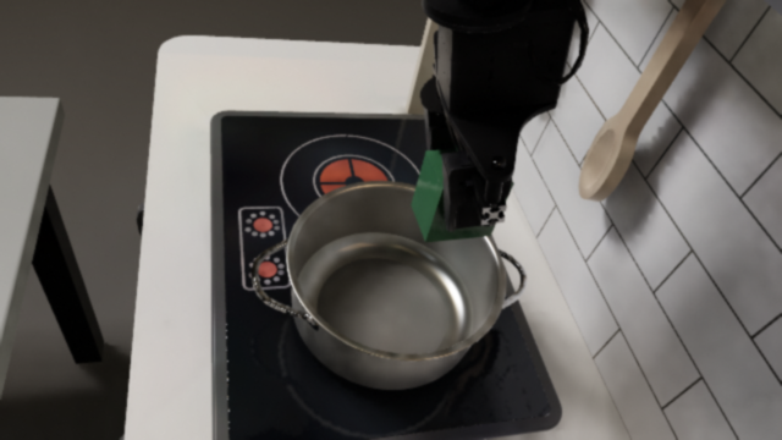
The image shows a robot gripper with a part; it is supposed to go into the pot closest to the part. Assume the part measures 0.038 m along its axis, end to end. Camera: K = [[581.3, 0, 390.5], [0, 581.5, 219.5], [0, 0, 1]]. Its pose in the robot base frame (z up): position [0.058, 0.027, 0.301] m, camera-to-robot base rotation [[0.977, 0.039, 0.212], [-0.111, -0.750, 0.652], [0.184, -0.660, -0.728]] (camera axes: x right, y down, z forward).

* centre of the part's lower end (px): [450, 220]
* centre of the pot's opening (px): [399, 259]
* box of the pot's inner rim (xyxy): [292, 183, 500, 353]
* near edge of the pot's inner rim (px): [365, 345]
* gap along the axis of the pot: 28.7 mm
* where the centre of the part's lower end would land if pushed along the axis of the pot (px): [437, 254]
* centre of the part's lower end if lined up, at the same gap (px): [410, 224]

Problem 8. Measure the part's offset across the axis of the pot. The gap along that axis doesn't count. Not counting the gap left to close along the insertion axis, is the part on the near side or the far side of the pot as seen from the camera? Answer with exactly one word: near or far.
far

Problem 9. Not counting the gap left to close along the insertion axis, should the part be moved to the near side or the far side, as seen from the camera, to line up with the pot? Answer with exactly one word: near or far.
near

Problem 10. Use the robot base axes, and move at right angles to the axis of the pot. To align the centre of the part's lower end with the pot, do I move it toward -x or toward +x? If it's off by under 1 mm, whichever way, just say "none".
-x

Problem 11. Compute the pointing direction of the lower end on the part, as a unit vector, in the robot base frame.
[0.01, -0.01, -1.00]

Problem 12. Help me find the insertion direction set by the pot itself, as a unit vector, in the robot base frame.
[0.00, 0.00, -1.00]

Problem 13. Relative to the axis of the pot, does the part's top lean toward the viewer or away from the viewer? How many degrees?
0 deg

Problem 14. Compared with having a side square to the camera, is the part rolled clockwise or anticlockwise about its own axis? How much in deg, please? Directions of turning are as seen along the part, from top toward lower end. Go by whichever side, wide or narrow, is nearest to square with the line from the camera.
anticlockwise, 33 deg

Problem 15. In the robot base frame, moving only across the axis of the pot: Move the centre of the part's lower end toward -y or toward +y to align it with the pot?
-y
